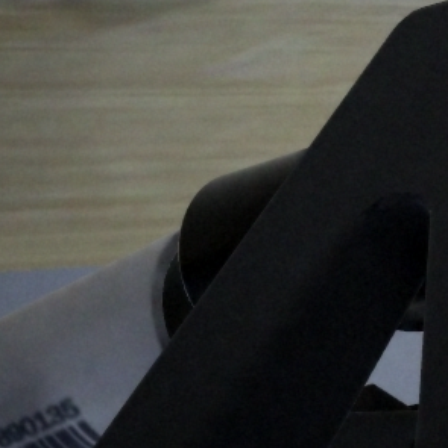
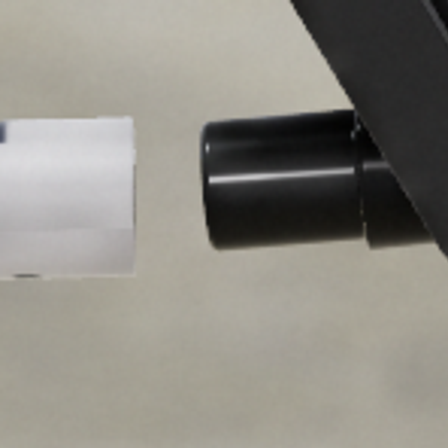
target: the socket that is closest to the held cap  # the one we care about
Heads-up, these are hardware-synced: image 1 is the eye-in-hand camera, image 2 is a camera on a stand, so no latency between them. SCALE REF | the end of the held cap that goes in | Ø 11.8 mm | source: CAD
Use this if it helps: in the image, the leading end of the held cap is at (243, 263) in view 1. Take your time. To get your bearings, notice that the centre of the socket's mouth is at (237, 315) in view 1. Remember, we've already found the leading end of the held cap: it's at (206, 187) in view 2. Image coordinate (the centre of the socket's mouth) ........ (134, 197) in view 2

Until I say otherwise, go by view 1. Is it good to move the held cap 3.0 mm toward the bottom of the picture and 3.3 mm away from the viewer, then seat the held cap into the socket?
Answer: Not yet. Swing the held cap's rear end 6.4 degrees toward the top of the picture, pivoting on its leading end. Then make that move, and push it straight in.
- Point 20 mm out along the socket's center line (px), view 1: (433, 228)
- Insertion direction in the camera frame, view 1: [-0.68, 0.33, 0.65]
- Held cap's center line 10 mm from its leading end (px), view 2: (317, 177)
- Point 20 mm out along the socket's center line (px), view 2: (359, 191)
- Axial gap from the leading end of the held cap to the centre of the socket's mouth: 6.5 mm
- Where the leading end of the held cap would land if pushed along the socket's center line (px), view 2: (134, 189)
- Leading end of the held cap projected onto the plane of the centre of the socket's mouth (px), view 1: (184, 291)

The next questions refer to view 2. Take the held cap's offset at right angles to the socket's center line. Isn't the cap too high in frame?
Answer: Yes

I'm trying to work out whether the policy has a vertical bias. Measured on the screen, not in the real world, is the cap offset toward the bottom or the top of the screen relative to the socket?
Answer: Top
